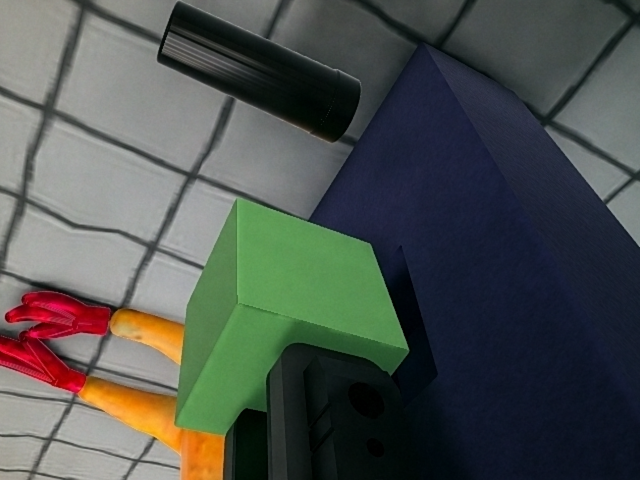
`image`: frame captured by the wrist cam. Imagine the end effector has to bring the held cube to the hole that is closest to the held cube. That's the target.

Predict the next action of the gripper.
Roll the held cube 6° clockwise, as seen from its back end. Then slide it straight in.

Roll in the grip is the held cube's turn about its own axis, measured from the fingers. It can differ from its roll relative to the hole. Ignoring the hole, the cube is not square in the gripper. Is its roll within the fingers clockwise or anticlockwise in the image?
Anticlockwise

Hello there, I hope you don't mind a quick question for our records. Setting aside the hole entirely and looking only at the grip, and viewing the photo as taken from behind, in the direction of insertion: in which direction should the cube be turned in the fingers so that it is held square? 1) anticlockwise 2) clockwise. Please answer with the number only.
2

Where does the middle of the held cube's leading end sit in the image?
[352, 344]

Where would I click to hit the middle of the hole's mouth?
[373, 351]

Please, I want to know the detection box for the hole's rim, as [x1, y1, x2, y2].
[329, 244, 438, 467]

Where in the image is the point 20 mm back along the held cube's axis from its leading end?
[274, 322]

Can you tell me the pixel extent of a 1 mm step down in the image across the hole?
4.3

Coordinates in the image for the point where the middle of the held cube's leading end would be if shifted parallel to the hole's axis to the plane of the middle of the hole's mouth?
[372, 350]

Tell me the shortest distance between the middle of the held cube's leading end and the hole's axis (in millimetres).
0.8
